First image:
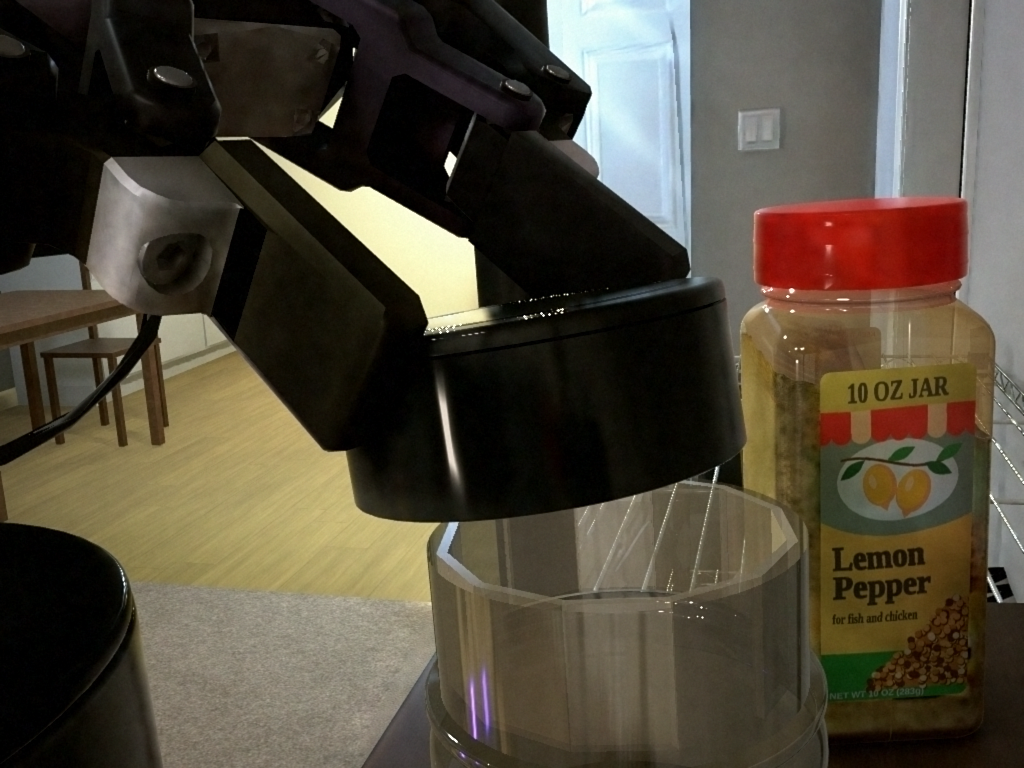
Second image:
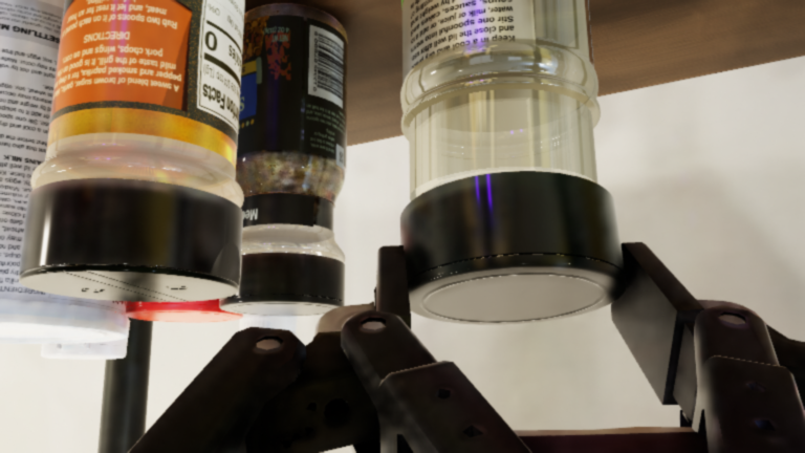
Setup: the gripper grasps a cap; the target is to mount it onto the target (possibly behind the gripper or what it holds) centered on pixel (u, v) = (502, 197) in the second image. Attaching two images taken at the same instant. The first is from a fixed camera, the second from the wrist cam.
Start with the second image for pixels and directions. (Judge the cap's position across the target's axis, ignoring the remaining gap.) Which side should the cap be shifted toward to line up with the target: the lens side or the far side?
the far side
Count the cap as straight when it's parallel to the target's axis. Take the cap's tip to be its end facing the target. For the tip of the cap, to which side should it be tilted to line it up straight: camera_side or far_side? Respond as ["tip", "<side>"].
["tip", "camera_side"]
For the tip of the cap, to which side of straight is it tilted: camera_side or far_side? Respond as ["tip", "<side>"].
["tip", "far_side"]
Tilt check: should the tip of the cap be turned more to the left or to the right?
right
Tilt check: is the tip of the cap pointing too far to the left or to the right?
left
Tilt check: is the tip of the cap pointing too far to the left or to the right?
left
